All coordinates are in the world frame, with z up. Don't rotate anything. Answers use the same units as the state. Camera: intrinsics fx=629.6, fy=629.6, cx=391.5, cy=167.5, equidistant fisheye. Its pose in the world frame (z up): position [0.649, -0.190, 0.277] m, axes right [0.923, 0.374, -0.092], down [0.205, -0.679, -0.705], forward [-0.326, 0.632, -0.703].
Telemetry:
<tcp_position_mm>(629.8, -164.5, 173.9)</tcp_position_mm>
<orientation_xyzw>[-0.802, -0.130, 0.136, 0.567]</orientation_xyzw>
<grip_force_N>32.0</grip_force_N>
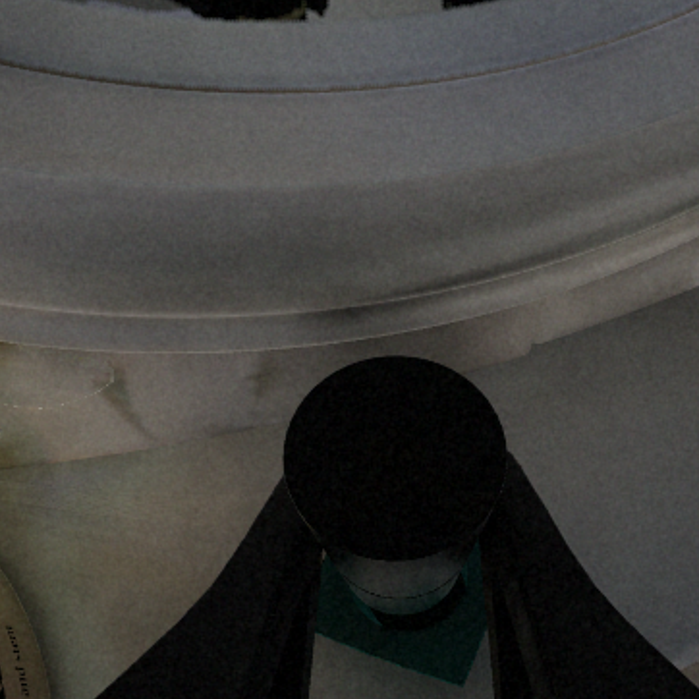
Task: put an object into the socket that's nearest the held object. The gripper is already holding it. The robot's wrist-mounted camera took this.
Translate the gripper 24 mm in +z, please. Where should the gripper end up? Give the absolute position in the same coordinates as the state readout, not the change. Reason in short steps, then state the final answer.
Now at (629.8, -164.5, 173.9)
Move by (0.0, 0.0, 24.0)
x: 629.8 + 0.0 = 629.8
y: -164.5 + 0.0 = -164.5
z: 173.9 + 24.0 = 197.9
=> (629.8, -164.5, 197.9)
